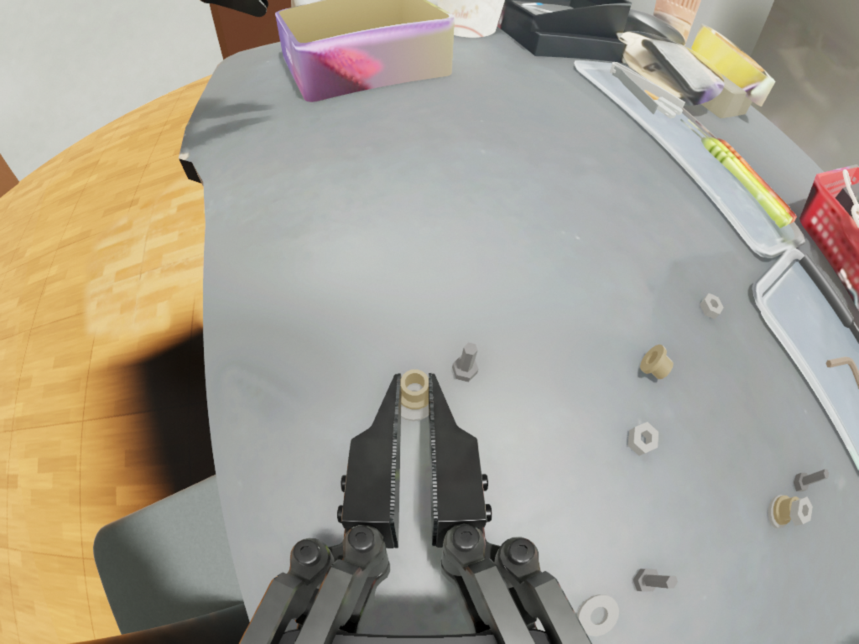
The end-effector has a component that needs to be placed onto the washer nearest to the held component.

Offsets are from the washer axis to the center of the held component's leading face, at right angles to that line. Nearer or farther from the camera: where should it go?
nearer
